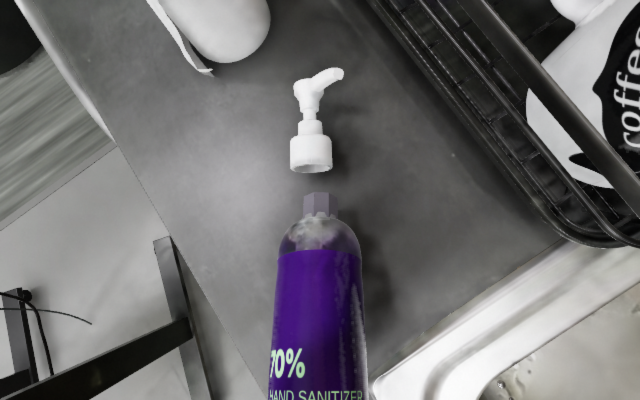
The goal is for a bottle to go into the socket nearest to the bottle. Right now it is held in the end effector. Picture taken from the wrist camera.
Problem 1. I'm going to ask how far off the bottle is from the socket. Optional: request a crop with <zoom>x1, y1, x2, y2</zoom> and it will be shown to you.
<zoom>190, 100, 410, 320</zoom>
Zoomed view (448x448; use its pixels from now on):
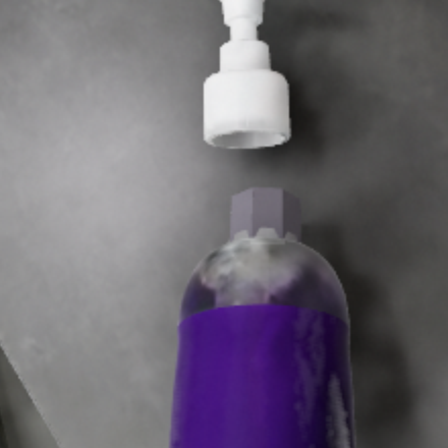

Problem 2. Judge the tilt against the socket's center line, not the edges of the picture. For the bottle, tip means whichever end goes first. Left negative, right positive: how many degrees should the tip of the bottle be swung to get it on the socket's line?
-3°

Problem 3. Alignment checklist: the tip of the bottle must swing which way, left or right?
left

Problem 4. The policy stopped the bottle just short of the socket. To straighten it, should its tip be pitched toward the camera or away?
Its tip should be pitched toward the camera.

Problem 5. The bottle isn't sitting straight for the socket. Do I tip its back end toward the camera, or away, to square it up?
Away

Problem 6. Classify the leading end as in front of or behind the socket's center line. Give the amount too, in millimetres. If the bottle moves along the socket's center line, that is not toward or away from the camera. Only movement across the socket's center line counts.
Unclear from this view: probably between 18.0 mm in front and 5.0 mm in front. I'd look again from closer, or from another side.

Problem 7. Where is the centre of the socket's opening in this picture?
[247, 139]

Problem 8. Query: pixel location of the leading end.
[265, 204]

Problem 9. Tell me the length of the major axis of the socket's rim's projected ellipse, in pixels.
73

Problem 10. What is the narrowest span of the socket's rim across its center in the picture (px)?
15

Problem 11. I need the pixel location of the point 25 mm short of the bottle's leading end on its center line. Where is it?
[264, 281]

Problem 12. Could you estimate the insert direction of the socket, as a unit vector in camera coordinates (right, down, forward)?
[-0.04, -0.99, 0.12]

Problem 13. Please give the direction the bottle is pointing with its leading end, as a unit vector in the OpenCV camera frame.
[0.01, -0.89, 0.46]

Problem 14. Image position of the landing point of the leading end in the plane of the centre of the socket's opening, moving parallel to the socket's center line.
[262, 134]

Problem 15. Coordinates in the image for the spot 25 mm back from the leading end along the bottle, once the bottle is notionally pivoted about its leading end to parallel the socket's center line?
[268, 287]
